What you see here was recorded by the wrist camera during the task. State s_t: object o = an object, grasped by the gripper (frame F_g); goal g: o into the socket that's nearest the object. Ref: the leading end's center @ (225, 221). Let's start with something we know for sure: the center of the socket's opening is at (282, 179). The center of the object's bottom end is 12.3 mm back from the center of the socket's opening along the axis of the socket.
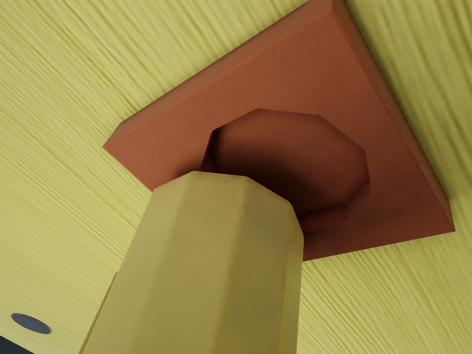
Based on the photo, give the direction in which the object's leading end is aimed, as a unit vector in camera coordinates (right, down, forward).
[0.18, -0.72, 0.67]
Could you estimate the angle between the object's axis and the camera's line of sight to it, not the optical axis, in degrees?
55.2 degrees
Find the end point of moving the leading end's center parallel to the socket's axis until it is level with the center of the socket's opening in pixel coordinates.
(230, 204)
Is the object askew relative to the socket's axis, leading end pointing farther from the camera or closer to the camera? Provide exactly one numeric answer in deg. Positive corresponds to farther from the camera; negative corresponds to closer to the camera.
-1.6
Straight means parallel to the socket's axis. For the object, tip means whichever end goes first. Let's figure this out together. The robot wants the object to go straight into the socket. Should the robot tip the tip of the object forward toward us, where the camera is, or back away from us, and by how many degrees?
Back away from us, 1.6 degrees.
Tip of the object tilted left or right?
Left
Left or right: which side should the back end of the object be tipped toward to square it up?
Left
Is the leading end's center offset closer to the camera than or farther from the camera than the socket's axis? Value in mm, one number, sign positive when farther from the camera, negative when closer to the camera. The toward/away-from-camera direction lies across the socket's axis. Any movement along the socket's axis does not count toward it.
29
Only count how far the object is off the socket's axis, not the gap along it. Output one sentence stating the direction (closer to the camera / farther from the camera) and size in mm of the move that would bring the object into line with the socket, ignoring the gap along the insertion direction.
Move it 29 mm closer to the camera.
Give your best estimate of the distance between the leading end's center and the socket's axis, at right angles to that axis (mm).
36 mm
